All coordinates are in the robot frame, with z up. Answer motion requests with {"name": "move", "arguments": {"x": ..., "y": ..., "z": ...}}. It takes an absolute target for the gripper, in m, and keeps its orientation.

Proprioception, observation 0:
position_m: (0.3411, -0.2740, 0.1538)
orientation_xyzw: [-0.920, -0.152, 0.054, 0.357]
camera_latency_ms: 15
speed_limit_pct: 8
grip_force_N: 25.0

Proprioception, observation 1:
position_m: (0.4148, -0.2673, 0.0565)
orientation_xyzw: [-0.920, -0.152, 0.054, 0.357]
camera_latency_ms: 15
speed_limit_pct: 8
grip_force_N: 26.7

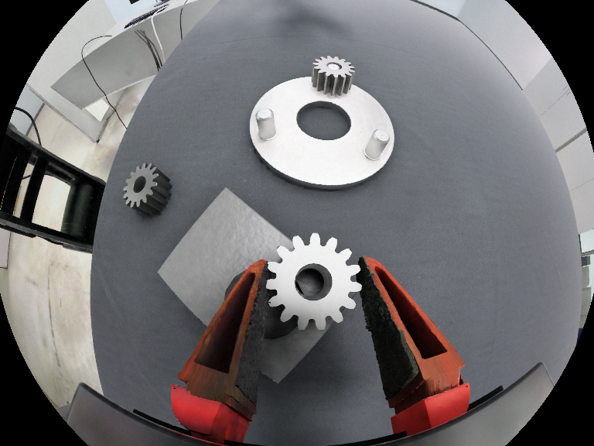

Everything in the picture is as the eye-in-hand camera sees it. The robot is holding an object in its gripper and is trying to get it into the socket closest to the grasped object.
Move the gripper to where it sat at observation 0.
{"name": "move", "arguments": {"x": 0.3411, "y": -0.2740, "z": 0.1538}}

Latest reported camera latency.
15 ms
